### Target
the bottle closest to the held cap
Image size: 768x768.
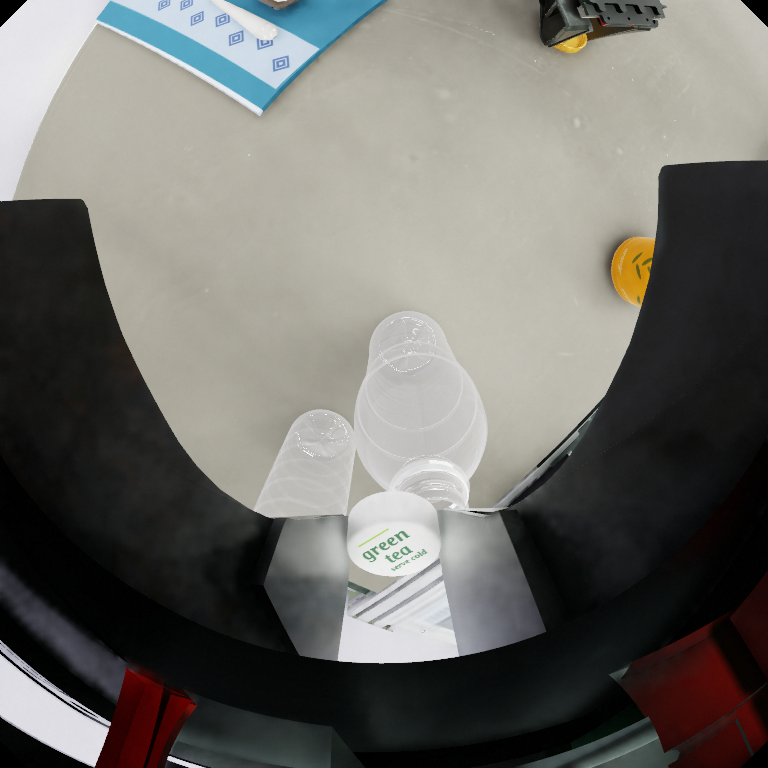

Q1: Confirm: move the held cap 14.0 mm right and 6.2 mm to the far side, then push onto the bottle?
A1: Yes. It's already straight, so go ahead.

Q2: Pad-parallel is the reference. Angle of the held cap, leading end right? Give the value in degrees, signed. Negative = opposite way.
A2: 0

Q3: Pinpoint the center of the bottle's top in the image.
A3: (433, 522)

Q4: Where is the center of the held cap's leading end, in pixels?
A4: (393, 523)

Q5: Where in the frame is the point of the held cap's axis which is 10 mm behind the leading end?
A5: (393, 545)

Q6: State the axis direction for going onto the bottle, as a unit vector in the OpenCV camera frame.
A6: [0.02, -0.40, 0.92]

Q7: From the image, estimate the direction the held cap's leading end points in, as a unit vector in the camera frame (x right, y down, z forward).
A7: [-0.01, -0.42, 0.91]

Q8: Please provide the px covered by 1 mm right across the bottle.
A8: 2.8

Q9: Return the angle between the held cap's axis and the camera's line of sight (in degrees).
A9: 47°

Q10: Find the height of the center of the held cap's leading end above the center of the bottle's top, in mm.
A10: 5.1 mm

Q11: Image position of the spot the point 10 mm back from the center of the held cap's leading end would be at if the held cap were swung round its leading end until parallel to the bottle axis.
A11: (393, 545)

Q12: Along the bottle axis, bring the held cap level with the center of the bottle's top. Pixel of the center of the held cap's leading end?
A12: (393, 513)

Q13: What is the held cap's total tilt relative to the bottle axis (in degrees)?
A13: 2°
